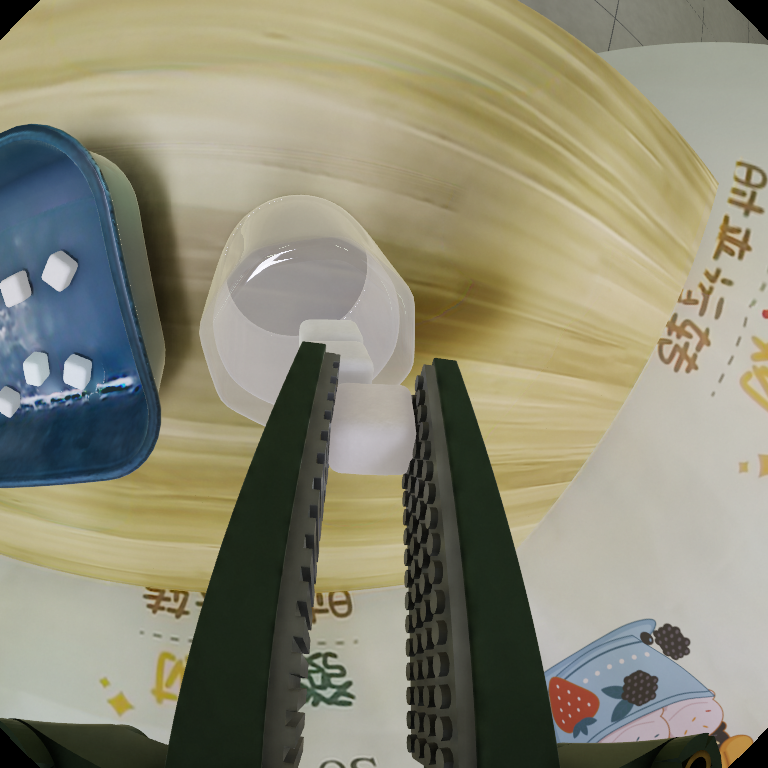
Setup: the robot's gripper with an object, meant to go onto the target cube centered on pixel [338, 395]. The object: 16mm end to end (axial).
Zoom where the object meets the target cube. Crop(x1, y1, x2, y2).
crop(280, 310, 480, 510)
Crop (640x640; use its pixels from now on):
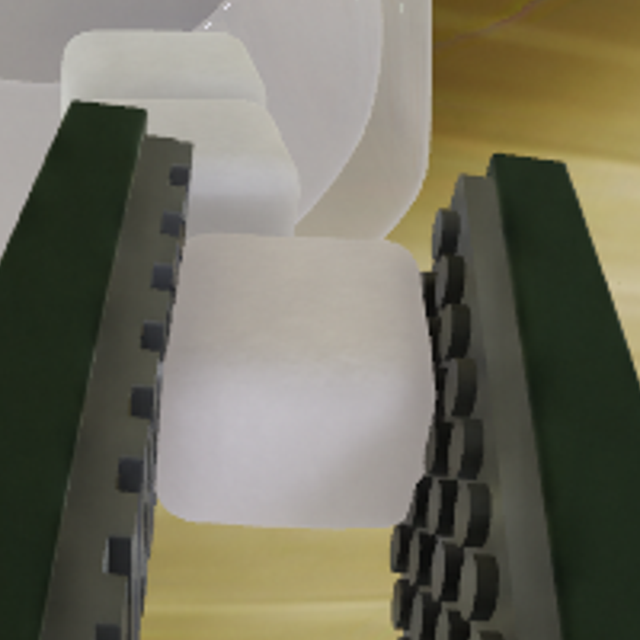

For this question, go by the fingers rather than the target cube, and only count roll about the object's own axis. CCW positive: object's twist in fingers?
+5.2°

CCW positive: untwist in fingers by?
-5.2°

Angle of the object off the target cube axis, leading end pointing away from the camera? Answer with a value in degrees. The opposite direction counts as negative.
+4.0

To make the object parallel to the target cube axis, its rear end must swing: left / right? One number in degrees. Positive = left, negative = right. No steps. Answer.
-14.1

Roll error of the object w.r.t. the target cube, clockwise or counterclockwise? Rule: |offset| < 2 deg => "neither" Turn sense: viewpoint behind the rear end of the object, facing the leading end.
counterclockwise

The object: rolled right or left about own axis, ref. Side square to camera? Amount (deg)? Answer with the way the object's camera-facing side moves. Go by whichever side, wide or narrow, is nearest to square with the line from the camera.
right, 1.4 deg

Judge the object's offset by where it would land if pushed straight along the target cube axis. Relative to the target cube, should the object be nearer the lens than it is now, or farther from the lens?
Nearer

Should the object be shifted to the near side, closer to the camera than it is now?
Yes

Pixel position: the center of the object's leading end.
(293, 299)

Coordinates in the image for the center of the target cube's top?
(187, 273)

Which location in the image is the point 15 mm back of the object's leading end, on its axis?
(290, 454)

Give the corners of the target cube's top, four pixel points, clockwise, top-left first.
(84, 180), (304, 178), (277, 353), (78, 362)

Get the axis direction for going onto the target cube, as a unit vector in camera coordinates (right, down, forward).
[-0.27, -0.54, 0.80]

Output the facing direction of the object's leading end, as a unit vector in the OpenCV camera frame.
[-0.02, -0.55, 0.84]

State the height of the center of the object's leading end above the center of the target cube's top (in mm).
5 mm

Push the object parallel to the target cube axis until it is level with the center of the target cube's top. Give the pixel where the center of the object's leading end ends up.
(277, 261)
